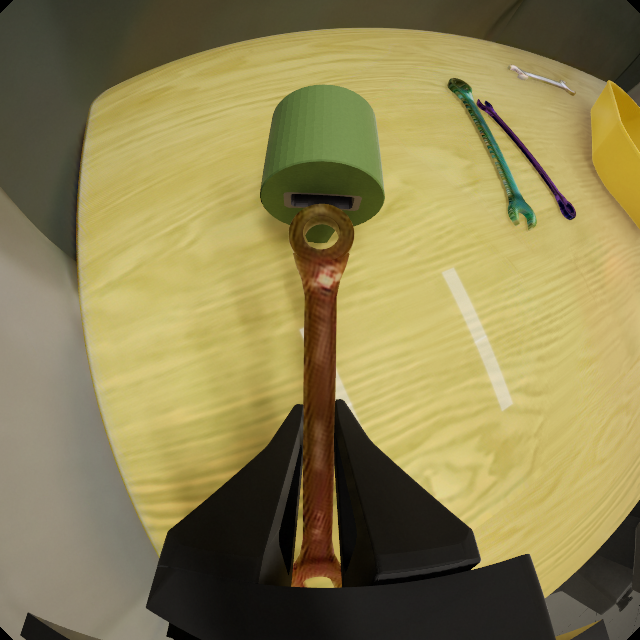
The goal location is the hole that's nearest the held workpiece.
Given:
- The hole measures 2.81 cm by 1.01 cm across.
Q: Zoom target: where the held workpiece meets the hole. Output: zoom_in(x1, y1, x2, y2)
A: zoom_in(170, 130, 490, 450)
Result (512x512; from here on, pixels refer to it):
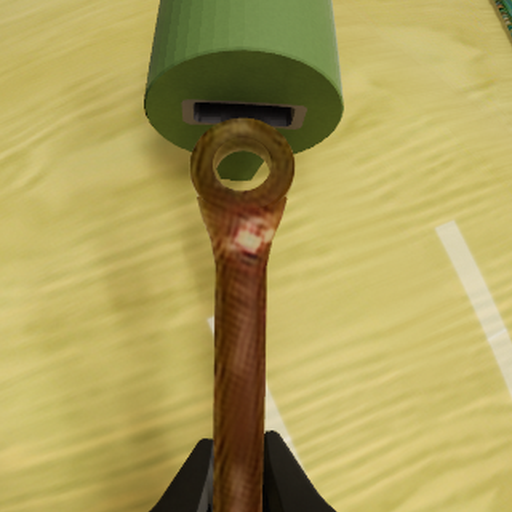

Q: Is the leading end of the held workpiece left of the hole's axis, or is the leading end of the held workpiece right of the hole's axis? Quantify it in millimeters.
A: 0 mm

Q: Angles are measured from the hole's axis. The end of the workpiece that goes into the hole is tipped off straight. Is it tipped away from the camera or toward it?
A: toward

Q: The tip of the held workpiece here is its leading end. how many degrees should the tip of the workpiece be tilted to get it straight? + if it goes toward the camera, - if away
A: -6.7°

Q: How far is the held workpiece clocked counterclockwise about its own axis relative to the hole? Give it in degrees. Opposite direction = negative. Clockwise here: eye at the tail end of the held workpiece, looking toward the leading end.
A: 4.4

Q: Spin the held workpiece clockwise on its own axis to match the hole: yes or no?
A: Yes

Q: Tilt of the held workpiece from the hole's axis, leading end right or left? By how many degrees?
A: Left, 0.4 deg

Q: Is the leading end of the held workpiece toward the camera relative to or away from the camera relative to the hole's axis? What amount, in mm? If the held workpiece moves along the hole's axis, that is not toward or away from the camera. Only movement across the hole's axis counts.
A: Toward, 4 mm

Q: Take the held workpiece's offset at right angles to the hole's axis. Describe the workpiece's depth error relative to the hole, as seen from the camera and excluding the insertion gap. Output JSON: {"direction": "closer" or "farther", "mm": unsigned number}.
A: {"direction": "closer", "mm": 4}

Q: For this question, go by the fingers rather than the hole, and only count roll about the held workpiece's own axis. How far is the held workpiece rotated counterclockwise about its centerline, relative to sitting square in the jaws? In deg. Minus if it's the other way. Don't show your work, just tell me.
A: 1.1
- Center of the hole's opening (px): [243, 114]
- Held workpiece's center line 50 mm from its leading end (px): [240, 310]
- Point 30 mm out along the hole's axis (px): [241, 211]
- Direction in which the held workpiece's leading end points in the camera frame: [0.01, -1.00, 0.10]
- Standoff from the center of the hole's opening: 6 mm
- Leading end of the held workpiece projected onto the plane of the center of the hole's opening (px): [243, 106]
